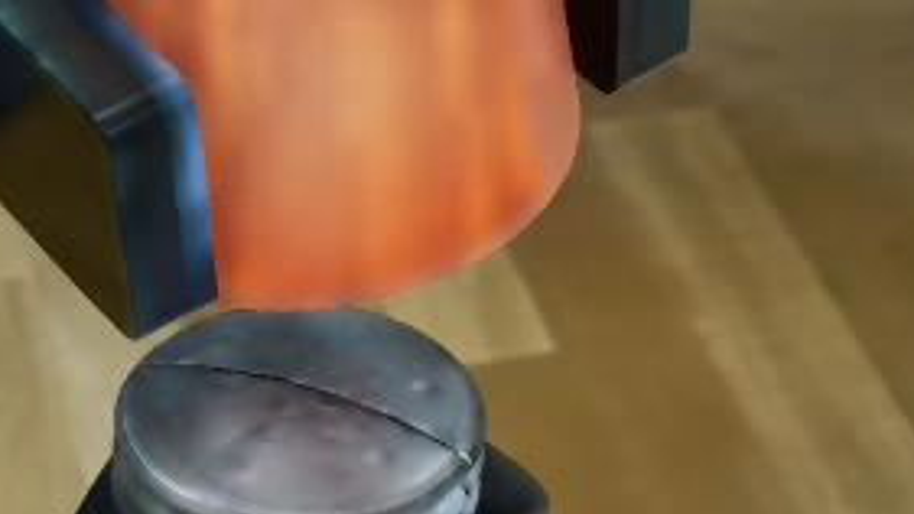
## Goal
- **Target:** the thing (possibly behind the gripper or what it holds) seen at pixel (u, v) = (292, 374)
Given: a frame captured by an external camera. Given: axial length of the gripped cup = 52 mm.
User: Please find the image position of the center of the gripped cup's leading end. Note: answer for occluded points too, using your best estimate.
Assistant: [312, 138]
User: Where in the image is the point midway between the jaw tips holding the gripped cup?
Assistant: [424, 108]
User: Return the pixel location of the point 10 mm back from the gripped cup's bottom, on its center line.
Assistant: [301, 34]
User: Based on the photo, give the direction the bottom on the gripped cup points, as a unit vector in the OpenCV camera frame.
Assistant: [0.16, 0.68, 0.72]
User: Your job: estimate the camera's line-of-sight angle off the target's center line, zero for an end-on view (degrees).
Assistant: 54
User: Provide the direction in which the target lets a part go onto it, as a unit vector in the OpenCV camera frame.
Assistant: [0.07, 0.77, 0.64]
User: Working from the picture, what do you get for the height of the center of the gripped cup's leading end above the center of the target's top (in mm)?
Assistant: 23.4
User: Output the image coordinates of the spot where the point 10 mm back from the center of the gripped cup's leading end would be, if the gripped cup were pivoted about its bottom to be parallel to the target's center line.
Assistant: [312, 24]
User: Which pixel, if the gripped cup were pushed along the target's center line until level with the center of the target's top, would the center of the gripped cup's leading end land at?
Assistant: [310, 382]
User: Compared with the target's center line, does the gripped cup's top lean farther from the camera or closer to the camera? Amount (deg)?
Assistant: 7 degrees closer
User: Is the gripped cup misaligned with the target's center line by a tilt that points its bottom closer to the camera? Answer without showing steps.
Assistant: No
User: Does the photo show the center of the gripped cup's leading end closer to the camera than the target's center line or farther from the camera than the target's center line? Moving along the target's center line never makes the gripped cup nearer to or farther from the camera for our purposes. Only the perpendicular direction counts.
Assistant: Closer
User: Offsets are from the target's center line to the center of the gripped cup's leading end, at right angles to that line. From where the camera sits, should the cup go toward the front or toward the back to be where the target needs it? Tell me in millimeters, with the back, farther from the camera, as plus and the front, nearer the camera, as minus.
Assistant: +1.1 mm
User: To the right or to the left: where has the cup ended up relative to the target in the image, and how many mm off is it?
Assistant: To the right, 1.5 mm
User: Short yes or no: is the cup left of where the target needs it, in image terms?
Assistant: No
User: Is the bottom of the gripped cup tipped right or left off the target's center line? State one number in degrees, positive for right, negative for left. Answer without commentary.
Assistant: 5
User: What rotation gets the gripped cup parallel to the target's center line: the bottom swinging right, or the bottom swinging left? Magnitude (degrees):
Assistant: 5 degrees left
